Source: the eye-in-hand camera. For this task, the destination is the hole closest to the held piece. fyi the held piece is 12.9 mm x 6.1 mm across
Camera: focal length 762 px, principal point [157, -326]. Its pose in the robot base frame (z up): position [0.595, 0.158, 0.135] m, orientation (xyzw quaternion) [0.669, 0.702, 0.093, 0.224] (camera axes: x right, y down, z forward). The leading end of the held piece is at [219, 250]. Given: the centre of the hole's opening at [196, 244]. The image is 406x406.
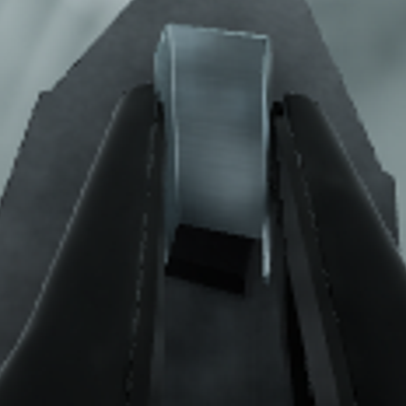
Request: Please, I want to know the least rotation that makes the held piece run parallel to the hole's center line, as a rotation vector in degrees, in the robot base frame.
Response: [1, 13, -9]
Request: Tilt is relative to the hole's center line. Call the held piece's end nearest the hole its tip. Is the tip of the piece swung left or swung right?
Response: It's swung right.
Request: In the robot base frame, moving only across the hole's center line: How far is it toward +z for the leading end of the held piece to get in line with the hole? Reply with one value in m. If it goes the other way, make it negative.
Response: -0.0023
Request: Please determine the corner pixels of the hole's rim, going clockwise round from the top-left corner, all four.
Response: [144, 194], [258, 223], [252, 298], [130, 265]
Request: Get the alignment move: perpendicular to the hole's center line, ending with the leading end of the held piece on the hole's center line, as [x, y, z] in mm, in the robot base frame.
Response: [-0.2, -2.9, -2.3]
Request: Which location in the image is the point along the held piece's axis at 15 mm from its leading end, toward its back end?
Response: [216, 149]
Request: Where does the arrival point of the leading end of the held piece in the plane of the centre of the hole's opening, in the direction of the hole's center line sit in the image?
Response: [215, 268]
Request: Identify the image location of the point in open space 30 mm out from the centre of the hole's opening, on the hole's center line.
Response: [221, 98]
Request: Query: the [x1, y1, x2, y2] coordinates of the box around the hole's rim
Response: [130, 194, 258, 298]
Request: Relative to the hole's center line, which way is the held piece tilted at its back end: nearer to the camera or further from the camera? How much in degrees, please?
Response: 13° further
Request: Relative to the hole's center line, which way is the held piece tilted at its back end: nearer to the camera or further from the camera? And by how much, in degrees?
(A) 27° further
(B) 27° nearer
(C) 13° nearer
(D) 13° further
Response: D
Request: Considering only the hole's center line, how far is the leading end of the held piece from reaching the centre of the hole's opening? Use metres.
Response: 0.0043 m
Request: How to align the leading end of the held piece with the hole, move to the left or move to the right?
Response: left
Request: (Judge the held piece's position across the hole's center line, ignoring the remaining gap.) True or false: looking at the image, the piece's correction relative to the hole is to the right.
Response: False
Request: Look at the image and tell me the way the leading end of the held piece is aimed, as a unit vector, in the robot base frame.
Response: [0.97, 0.09, 0.22]
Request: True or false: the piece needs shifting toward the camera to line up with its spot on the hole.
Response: False
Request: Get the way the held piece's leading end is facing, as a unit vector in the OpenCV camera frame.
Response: [0.04, 0.98, 0.21]
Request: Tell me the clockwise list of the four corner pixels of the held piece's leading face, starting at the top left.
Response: [174, 219], [273, 238], [268, 284], [163, 262]
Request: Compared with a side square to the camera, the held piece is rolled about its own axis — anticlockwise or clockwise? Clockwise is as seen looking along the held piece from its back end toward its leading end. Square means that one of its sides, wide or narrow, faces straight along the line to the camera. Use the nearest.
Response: clockwise
